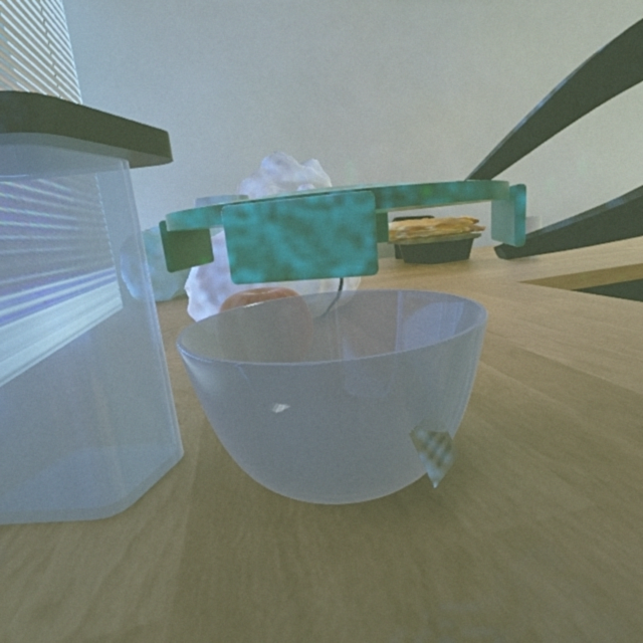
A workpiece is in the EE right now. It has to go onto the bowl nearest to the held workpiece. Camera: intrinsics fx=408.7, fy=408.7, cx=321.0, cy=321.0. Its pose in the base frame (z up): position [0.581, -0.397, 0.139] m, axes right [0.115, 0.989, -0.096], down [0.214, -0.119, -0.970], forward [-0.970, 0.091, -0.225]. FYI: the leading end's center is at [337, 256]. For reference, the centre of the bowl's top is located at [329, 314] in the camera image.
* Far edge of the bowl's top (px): [329, 291]
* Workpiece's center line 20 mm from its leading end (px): [334, 211]
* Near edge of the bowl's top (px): [330, 363]
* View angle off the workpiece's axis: 85°
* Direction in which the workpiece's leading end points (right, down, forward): [0.09, 0.97, 0.24]
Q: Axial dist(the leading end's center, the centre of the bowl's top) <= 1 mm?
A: No
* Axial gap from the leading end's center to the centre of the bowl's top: 26.7 mm
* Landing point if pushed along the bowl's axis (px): [342, 312]
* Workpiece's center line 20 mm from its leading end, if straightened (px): [334, 211]
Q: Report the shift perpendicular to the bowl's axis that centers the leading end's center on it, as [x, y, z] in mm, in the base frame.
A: [0.7, -6.5, 0.0]
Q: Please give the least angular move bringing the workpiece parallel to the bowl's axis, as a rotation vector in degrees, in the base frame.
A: [0, -1, 0]
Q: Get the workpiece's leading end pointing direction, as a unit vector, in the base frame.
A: [-0.01, 0.00, -1.00]
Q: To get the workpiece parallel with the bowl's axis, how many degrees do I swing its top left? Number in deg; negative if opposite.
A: 0
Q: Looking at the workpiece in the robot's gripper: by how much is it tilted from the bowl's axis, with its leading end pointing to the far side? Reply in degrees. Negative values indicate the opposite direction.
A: +1
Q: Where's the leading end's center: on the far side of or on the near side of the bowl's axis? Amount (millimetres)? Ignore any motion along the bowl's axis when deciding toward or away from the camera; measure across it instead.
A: Unclear from this view: somewhere between 0.0 mm and 10.0 mm to the far side. A closer look or another angle would help.
